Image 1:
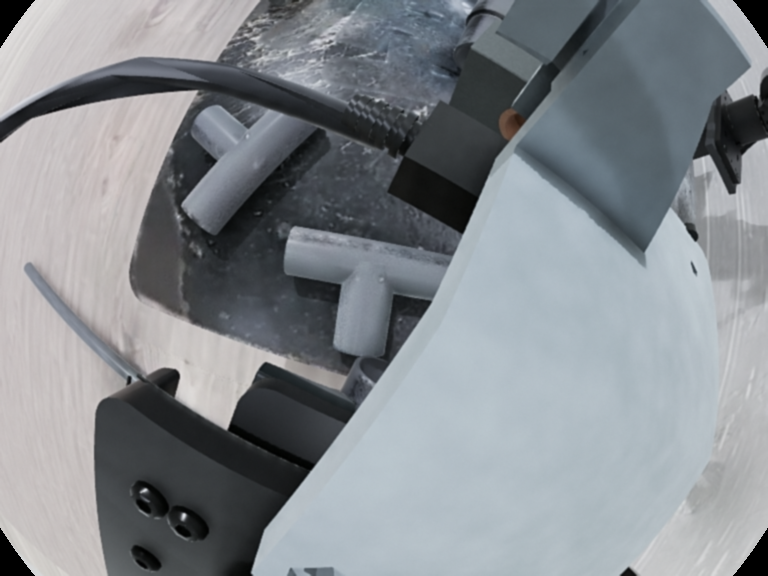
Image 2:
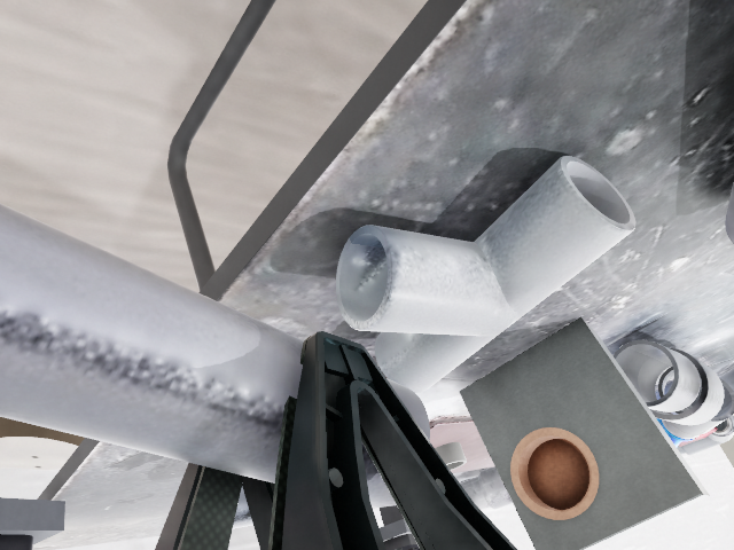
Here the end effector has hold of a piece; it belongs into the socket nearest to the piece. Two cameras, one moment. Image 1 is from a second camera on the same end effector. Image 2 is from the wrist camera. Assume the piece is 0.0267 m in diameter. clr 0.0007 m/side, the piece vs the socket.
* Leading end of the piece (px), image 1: x=386, y=374
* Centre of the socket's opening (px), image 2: x=552, y=472
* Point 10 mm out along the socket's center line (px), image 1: x=524, y=149
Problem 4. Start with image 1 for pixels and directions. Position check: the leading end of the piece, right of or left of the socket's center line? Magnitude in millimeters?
0.1 mm left
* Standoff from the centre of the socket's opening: 127.0 mm
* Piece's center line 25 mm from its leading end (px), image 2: x=297, y=413
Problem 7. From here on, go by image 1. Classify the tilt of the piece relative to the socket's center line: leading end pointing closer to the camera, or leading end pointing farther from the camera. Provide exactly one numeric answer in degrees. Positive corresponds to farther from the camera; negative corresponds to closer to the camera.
-13.6
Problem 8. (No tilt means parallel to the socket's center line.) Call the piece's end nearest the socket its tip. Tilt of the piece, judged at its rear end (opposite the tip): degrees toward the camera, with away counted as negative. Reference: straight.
-13.6°
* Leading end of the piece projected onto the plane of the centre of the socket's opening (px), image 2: x=552, y=471
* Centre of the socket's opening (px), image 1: x=531, y=135
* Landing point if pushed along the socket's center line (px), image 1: x=531, y=136
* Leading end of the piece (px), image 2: x=384, y=443
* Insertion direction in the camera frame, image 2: [0.56, 0.33, 0.76]
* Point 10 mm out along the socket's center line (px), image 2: x=545, y=471
